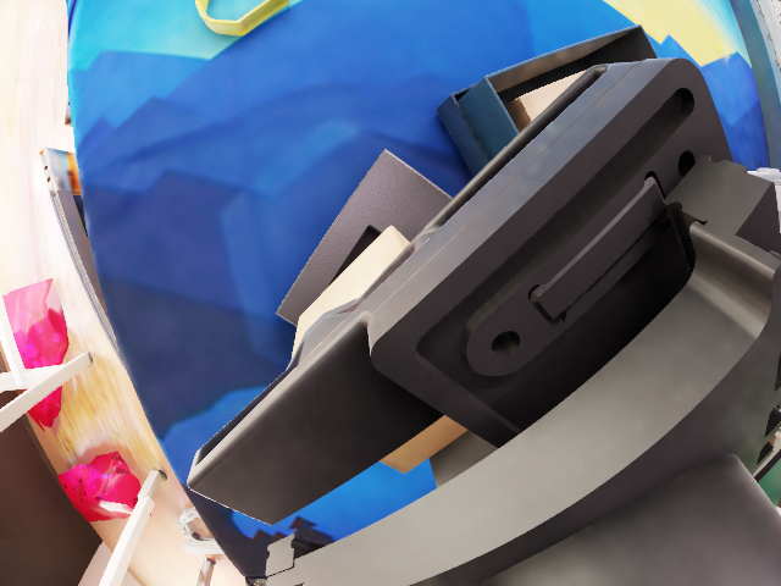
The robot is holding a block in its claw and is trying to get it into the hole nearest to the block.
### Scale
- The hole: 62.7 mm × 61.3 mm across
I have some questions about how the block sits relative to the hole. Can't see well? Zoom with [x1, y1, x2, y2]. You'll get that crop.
[240, 170, 520, 450]
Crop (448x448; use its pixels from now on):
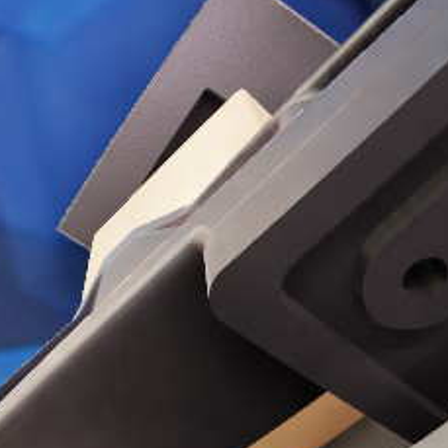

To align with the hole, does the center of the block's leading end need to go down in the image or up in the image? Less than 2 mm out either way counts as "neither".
down

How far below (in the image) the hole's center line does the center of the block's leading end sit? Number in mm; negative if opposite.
-3.2

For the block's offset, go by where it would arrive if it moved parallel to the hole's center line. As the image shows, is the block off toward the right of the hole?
No

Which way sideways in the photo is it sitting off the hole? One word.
left

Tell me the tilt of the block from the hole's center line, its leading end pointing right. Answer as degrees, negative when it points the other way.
1

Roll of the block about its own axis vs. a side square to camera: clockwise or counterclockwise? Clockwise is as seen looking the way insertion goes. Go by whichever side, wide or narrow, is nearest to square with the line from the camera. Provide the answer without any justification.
counterclockwise

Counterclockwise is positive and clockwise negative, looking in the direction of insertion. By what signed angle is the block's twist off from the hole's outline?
-9°

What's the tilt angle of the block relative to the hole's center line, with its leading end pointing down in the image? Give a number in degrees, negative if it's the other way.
-14

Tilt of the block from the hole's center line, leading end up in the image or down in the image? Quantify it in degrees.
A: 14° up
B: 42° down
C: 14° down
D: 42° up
A
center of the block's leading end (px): [237, 227]
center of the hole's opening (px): [227, 203]
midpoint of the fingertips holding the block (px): [217, 311]
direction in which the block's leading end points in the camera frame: [-0.12, -0.43, 0.89]

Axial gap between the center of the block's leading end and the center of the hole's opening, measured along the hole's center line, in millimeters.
Unclear when looking along the axis: about 30 to 53 mm. A look from the side would settle it.
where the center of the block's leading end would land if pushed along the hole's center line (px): [218, 195]
